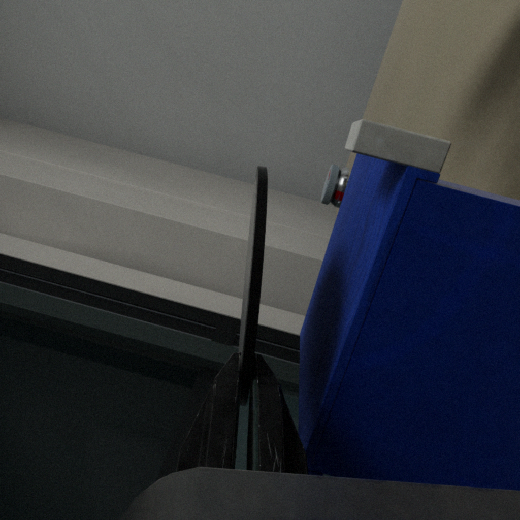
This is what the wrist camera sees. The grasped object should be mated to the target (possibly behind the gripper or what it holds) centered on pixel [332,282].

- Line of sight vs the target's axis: 80.4°
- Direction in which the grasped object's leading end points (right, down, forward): [0.99, 0.09, 0.05]
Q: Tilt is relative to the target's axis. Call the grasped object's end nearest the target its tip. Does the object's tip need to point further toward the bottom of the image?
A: Yes
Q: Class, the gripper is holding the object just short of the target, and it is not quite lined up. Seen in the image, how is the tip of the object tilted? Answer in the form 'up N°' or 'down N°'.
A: up 10.0°
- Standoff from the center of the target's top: 37.3 mm
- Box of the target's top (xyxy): [296, 150, 409, 475]
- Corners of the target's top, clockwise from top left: [357, 150], [409, 165], [296, 475], [299, 333]
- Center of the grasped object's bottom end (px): [254, 283]
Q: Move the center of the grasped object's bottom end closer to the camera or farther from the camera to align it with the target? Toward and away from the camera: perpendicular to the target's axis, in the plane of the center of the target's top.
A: Farther
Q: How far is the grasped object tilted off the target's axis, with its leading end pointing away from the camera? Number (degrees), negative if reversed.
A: +4.3
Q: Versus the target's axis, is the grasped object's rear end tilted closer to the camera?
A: Yes
